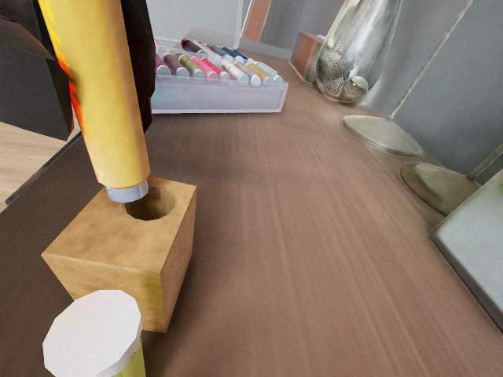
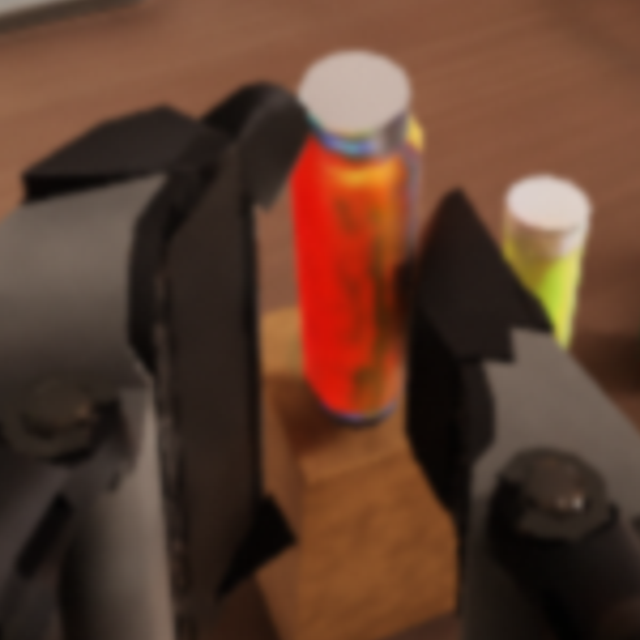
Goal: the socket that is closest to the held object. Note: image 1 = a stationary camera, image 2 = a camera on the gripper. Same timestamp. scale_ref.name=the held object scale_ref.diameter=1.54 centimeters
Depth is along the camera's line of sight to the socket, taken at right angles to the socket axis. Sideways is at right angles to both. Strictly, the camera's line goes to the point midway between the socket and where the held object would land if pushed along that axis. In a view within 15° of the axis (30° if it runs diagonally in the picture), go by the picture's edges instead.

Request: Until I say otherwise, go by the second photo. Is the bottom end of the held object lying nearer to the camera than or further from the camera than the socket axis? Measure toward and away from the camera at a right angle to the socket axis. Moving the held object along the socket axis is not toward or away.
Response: nearer
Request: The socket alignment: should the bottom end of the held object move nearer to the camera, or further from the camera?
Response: further
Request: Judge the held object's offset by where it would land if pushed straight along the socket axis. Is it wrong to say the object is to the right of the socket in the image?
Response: No
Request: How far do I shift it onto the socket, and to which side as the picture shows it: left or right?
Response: 2.6 mm to the left
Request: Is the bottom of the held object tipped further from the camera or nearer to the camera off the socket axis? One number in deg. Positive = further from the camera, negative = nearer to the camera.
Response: 10
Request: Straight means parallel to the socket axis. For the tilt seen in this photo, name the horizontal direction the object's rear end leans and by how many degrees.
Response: Left, 3°
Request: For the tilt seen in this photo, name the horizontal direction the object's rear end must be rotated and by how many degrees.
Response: Right, 3°
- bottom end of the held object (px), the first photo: (129, 192)
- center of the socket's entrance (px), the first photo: (151, 202)
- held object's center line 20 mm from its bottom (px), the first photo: (115, 135)
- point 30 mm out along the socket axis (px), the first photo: (142, 121)
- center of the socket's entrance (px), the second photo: (343, 356)
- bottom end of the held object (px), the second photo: (358, 390)
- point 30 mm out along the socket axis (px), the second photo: (355, 208)
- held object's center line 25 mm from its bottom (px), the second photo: (357, 292)
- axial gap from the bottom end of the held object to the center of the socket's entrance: 1.6 mm
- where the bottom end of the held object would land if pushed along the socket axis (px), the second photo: (357, 398)
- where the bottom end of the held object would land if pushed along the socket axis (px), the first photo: (129, 195)
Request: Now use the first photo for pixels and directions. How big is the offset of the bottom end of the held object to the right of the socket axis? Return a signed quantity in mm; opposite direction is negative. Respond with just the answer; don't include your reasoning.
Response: -6.2
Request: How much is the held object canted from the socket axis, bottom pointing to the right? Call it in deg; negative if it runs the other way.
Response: 3
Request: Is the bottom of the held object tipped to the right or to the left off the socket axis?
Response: right
